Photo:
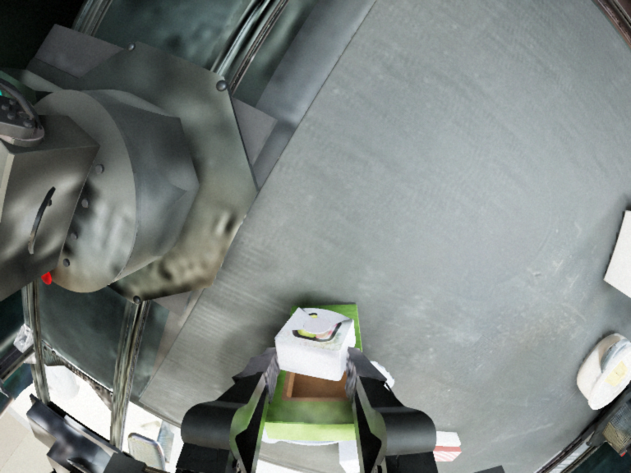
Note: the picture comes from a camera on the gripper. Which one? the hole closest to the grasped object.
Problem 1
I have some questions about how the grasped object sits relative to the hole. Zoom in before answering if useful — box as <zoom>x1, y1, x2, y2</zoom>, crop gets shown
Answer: <zoom>240, 280, 380, 420</zoom>
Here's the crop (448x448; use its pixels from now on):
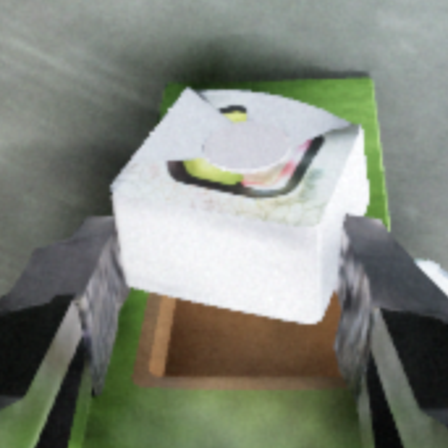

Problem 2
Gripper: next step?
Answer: Turn the grasped object 16° anticlockwise, as seen from its tail end. Then push it straight in.

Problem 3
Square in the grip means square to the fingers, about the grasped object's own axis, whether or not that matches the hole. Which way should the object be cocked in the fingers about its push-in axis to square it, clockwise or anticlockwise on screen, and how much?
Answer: anticlockwise, 19°

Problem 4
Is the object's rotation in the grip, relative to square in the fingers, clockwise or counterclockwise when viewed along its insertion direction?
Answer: Clockwise

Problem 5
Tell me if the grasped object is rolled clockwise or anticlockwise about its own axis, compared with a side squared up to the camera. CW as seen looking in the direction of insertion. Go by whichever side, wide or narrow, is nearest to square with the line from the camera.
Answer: clockwise

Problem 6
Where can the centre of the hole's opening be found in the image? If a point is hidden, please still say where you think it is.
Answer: [256, 303]

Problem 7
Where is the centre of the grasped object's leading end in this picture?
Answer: [253, 241]

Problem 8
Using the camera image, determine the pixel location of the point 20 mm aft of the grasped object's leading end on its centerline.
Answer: [247, 156]

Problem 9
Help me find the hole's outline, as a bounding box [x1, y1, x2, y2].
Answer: [147, 237, 357, 375]

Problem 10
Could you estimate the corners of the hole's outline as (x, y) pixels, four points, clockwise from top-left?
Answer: [172, 239], [350, 237], [357, 375], [147, 375]

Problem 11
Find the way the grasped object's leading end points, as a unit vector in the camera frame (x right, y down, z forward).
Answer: [0.06, 0.95, 0.30]

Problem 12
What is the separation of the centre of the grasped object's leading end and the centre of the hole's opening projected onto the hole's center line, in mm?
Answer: 16.7 mm

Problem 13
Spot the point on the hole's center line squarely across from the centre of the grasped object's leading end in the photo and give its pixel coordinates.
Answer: [252, 241]

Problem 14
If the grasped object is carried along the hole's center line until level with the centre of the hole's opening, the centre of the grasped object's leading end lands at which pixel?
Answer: [257, 303]
